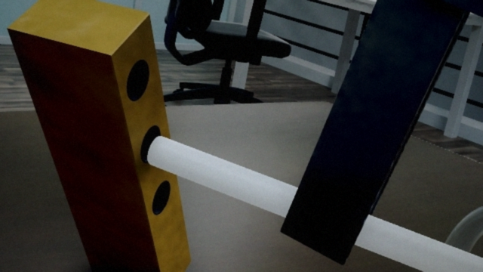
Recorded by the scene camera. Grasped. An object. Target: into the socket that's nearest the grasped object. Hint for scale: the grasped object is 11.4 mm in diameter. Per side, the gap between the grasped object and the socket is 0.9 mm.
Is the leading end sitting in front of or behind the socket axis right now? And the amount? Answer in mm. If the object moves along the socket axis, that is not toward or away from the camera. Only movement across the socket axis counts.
Behind, 0.4 mm

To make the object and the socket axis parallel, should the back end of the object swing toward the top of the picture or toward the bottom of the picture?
Up

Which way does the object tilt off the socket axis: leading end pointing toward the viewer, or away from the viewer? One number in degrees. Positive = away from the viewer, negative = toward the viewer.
-1

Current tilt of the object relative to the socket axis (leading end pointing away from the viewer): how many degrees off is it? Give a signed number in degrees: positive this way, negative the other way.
-1
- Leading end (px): (154, 149)
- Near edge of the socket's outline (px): (143, 141)
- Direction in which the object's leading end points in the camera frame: [-0.90, -0.32, 0.30]
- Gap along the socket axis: 1.9 mm
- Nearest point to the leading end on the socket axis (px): (155, 145)
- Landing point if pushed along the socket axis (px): (150, 148)
